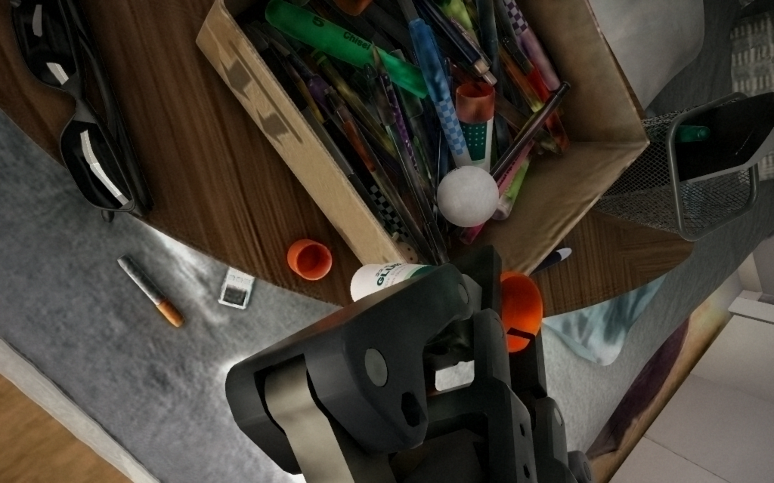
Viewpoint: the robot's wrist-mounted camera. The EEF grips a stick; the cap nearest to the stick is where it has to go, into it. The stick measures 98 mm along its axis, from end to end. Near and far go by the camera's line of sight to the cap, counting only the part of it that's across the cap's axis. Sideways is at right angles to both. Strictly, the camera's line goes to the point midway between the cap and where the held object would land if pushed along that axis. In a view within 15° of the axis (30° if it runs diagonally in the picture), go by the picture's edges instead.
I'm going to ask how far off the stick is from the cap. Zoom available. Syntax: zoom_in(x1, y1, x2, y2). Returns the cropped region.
zoom_in(270, 170, 440, 340)
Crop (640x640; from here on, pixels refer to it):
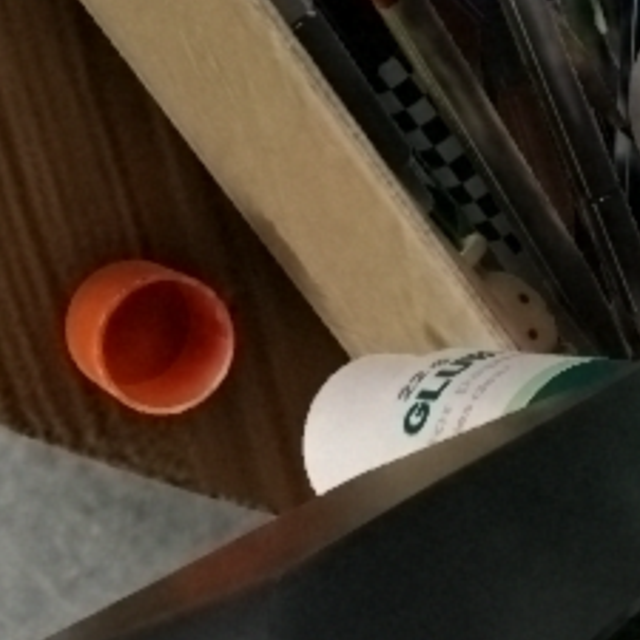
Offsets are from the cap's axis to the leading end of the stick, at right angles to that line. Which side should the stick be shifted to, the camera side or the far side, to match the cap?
The far side, 3.2 mm.
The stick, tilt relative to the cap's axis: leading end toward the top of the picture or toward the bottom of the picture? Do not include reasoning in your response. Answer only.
Down
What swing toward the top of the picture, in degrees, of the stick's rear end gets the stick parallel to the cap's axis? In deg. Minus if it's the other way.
-8.5
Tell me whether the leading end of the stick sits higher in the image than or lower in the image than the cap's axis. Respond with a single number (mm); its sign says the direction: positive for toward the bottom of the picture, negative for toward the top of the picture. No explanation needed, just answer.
-2.5
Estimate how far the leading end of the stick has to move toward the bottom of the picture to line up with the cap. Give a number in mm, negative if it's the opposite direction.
2.5
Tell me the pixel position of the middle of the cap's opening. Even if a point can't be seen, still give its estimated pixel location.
(166,344)
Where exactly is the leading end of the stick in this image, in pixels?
(382,441)
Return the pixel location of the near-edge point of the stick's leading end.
(312,403)
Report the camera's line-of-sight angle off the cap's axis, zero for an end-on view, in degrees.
19.3°
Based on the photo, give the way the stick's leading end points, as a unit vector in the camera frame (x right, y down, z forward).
[-0.51, 0.00, 0.86]
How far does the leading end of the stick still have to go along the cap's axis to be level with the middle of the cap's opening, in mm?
103.8 mm
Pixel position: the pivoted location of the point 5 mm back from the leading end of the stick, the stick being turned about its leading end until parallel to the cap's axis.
(397,448)
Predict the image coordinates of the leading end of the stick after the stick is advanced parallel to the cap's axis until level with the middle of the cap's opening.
(158,324)
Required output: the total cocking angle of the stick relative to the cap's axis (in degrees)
8.6°
